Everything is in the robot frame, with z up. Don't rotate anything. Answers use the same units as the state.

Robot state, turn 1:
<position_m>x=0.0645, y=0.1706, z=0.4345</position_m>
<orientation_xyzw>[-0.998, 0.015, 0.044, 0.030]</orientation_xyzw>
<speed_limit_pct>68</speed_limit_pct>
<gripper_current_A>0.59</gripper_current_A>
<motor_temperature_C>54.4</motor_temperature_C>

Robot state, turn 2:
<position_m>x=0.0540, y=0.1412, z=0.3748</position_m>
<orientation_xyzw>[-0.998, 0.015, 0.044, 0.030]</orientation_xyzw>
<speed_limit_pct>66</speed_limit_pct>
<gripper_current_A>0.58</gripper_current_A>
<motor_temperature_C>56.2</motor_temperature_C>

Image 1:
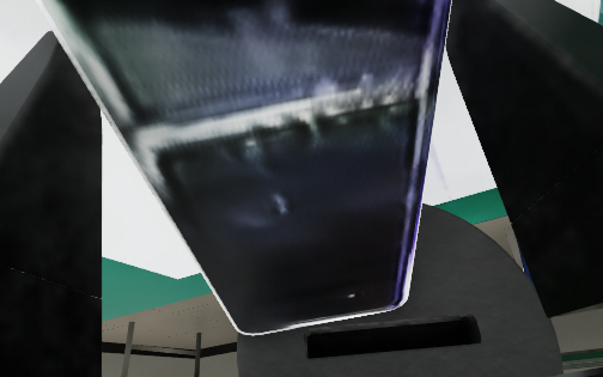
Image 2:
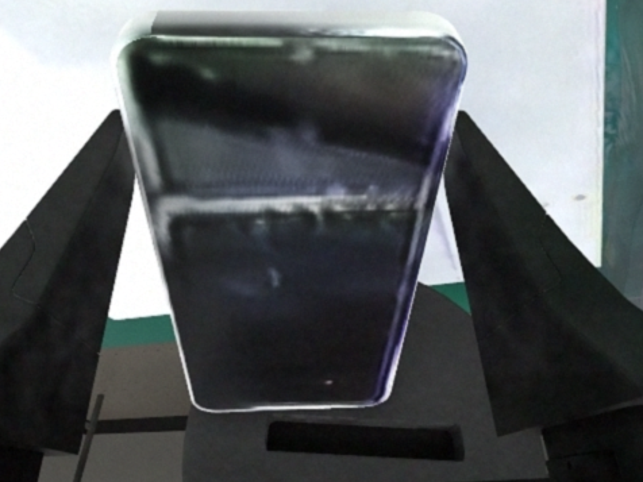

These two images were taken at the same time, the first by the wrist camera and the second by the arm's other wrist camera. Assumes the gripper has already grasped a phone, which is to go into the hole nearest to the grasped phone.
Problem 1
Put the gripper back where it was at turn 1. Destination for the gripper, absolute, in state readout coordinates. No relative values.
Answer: x=0.0645, y=0.1706, z=0.4345
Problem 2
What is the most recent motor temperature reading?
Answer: 56.2 C
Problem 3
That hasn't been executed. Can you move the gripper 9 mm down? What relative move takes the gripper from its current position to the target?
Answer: x=0.0000, y=0.0000, z=-0.0090
